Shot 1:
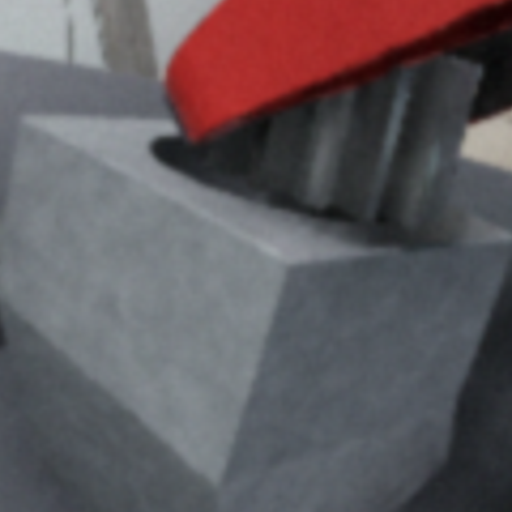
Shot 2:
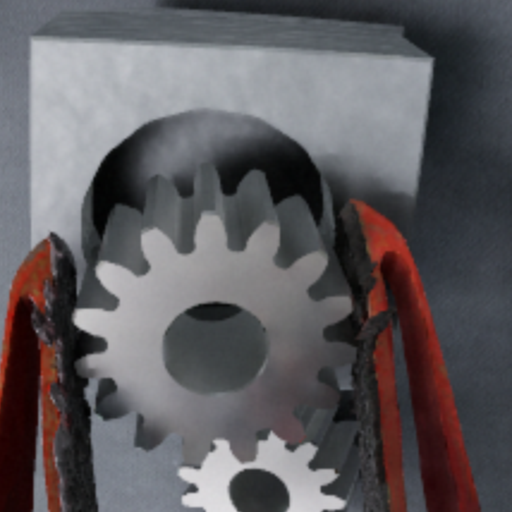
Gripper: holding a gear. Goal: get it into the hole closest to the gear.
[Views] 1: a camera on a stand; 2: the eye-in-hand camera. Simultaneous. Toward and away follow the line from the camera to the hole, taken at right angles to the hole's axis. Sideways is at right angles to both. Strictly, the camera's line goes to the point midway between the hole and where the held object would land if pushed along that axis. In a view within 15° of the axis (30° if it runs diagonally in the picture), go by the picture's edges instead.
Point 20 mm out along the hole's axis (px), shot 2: (208, 284)
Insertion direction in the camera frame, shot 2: [0.04, -0.30, 0.95]
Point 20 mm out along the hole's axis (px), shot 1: (302, 57)

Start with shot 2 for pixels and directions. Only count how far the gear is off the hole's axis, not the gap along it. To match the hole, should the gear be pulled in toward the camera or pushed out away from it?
Pulled in

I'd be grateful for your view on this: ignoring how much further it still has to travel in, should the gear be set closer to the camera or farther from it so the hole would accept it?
closer
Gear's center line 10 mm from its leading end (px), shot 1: (331, 121)
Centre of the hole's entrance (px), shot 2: (207, 233)
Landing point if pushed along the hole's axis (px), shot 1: (314, 190)
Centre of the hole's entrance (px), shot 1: (274, 173)
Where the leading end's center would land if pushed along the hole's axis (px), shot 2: (211, 276)

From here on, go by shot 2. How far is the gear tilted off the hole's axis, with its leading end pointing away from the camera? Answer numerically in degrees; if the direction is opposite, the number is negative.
1
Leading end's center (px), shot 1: (317, 180)
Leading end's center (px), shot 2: (211, 281)

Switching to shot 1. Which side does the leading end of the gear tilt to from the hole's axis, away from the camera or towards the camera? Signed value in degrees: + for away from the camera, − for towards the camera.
-1

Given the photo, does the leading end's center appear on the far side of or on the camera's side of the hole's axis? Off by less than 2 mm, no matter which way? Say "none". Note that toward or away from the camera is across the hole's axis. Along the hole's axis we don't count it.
Camera's side

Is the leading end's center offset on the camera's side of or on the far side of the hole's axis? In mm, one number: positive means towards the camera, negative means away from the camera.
4.0
